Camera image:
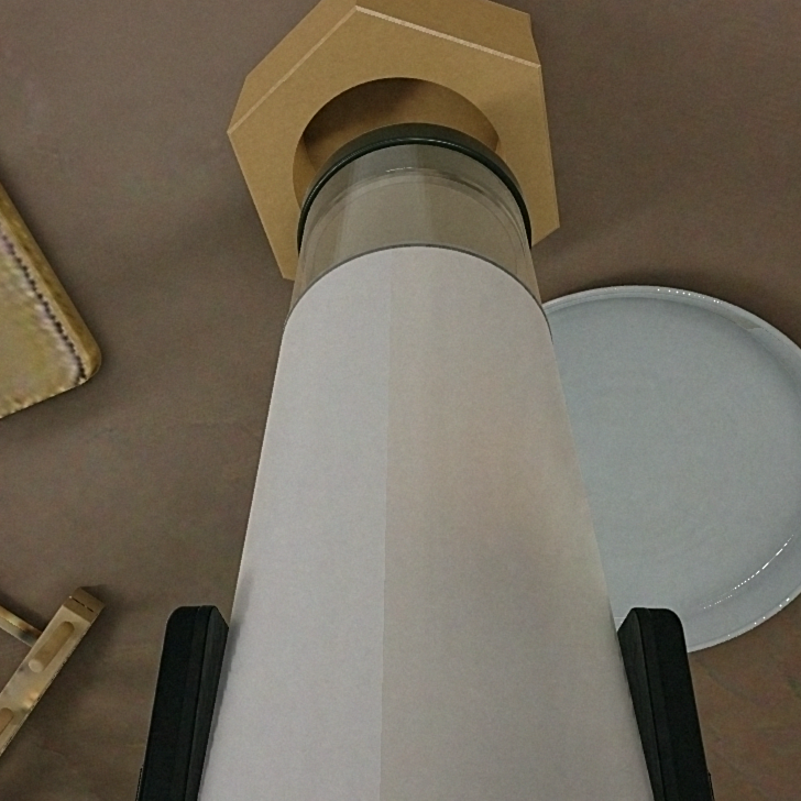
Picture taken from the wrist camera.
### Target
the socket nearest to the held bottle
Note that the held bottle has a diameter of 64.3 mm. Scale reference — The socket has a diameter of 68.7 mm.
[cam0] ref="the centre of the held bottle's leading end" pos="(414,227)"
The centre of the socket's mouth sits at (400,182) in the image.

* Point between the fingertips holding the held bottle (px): (422,595)
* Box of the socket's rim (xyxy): [292, 77, 507, 271]
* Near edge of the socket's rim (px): (400,77)
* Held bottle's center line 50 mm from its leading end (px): (415,330)
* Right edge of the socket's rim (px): (507,182)
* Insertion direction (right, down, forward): [0.00, -0.67, 0.74]
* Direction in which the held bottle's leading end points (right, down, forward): [0.00, -0.63, 0.78]
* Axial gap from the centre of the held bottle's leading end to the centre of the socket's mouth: 35.9 mm
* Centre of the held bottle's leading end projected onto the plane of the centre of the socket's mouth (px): (413,166)
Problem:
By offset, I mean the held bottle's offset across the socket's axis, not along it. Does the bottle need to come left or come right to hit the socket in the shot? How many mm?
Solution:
Left, 4.3 mm
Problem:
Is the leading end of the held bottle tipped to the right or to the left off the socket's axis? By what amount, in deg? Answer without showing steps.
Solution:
0°
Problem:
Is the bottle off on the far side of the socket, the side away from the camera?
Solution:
No
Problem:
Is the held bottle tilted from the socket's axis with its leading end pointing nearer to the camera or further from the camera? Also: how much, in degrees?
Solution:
Further, 3°
